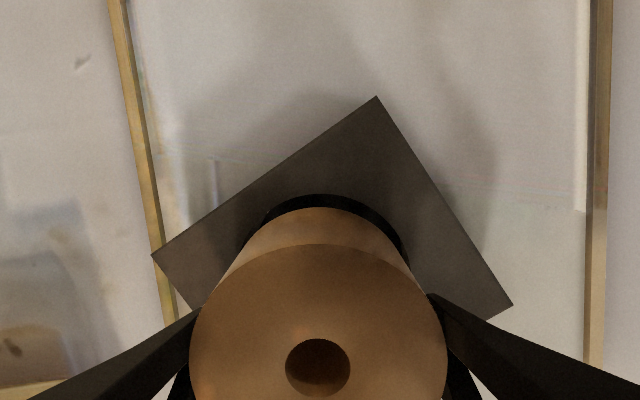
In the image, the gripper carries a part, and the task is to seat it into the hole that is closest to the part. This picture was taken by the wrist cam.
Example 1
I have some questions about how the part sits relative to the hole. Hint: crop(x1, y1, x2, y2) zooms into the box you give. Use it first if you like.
crop(160, 30, 530, 400)
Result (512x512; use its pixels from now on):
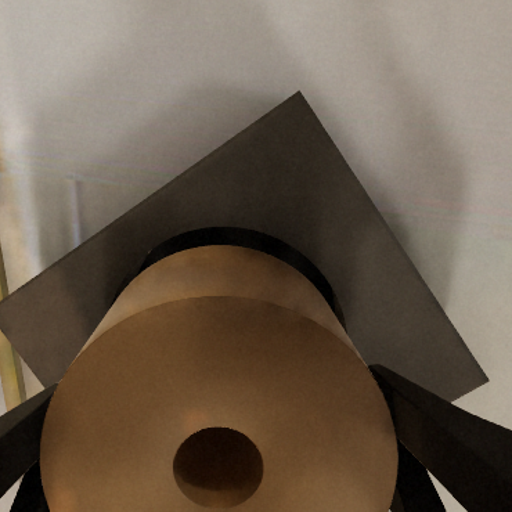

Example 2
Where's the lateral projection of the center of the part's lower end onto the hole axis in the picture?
(223, 351)

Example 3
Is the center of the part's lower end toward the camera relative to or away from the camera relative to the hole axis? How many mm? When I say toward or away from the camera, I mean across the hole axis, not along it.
away, 3.8 mm

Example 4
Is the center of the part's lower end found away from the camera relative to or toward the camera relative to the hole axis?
away

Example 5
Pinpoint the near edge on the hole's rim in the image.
(248, 229)

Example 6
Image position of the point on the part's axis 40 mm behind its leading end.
(218, 445)

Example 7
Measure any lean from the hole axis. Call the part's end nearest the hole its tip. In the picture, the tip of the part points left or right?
left

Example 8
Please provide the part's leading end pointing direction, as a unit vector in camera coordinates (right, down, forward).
[0.01, -0.17, 0.98]

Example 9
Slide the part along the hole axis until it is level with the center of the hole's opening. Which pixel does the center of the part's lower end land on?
(222, 358)

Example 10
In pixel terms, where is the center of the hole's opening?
(224, 345)

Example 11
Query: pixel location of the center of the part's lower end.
(220, 364)

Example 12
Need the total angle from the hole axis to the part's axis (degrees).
4°
